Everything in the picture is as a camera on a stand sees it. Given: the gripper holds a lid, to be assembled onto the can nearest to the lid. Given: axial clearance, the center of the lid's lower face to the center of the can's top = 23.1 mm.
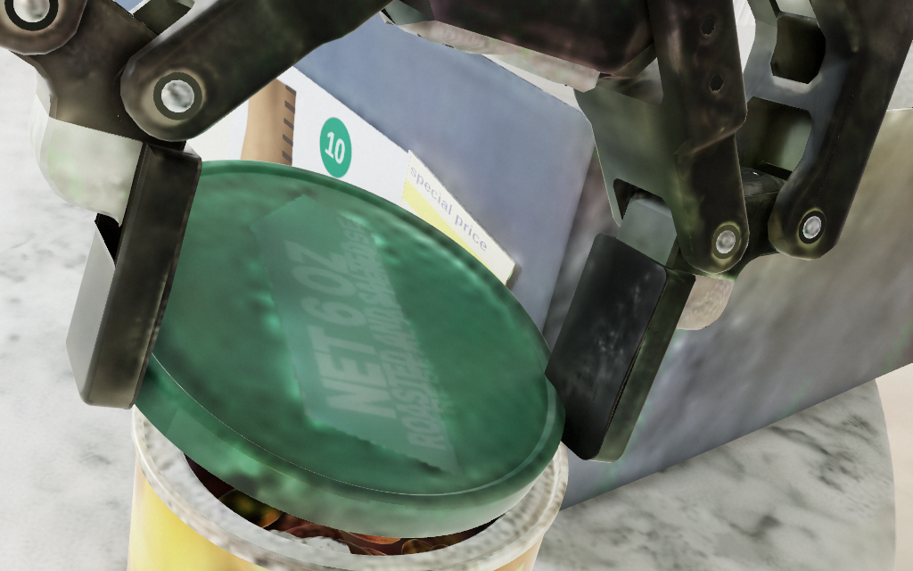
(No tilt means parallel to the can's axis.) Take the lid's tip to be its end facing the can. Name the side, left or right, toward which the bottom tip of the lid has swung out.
left
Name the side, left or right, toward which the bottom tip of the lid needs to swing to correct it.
right
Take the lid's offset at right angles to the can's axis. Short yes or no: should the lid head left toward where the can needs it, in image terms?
No
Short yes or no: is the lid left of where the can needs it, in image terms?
Yes
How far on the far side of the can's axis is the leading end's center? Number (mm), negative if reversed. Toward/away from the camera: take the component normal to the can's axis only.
-9.1
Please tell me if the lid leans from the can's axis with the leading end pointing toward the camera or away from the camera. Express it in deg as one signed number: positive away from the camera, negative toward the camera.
+4
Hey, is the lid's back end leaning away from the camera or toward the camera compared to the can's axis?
toward
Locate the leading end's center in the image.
(335,339)
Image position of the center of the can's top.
(357,418)
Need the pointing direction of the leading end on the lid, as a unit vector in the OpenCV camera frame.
[-0.45, 0.74, 0.50]
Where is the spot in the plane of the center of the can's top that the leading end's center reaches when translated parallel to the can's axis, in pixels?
(317,440)
